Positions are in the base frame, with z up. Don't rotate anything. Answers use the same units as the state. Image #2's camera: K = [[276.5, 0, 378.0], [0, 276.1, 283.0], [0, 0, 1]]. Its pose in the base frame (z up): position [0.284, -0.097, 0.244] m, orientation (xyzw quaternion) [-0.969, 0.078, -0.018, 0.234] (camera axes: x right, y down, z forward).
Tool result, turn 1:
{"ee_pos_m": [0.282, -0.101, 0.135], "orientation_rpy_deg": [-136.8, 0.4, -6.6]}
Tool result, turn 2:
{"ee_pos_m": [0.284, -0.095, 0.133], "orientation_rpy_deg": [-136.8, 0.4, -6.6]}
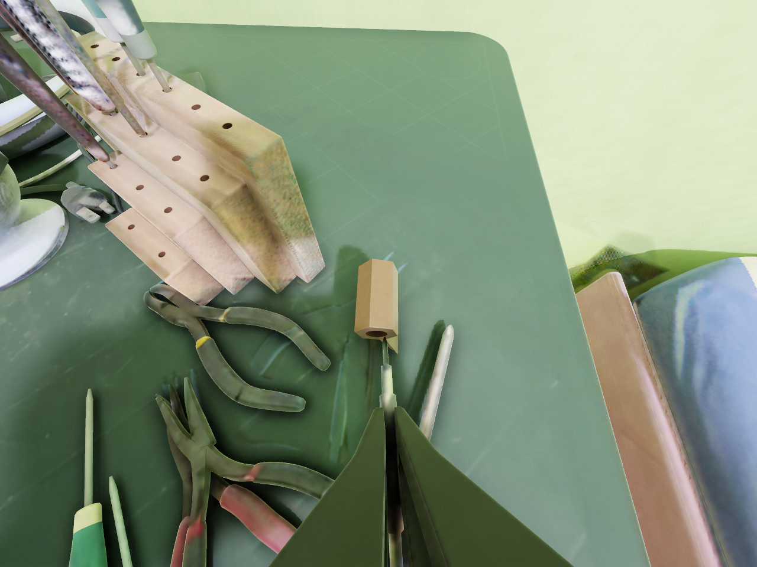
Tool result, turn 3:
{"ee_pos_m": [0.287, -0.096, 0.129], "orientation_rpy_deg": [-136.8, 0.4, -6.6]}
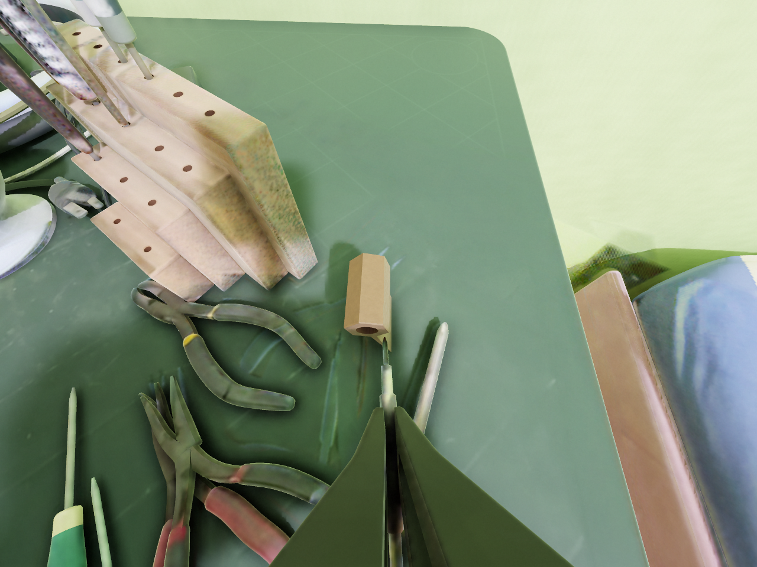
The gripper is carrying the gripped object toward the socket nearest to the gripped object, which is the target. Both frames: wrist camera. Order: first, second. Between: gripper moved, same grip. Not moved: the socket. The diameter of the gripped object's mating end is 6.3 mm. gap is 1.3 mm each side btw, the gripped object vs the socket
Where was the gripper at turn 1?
[0.282, -0.101, 0.135]
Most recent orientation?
[-136.8, 0.4, -6.6]
